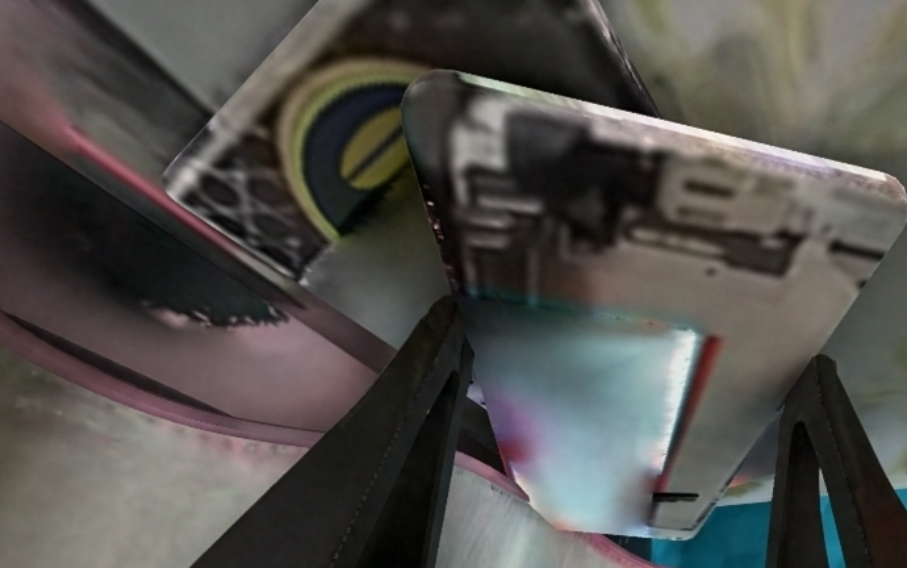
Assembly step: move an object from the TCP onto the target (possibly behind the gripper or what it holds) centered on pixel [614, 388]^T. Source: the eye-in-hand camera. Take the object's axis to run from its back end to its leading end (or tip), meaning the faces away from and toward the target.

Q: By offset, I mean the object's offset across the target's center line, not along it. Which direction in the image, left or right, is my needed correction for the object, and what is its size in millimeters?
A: Left, 2 mm
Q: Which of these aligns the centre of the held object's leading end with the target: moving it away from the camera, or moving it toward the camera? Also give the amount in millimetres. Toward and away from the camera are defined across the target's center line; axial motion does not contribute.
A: 8 mm away
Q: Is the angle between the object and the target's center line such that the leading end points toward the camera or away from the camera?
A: Away
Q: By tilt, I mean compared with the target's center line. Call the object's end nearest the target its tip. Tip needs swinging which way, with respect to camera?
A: Toward the camera.
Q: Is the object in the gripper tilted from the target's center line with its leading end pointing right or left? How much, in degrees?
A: 1° right
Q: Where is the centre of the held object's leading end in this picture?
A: (618, 416)
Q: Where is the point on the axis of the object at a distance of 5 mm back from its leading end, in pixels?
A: (617, 432)
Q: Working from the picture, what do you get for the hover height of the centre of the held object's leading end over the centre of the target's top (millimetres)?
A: 14
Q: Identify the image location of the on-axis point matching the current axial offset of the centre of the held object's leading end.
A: (611, 429)
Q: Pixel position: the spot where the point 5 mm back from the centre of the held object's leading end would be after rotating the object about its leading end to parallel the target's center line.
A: (617, 433)
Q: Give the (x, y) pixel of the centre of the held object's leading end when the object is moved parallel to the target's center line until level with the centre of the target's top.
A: (621, 375)
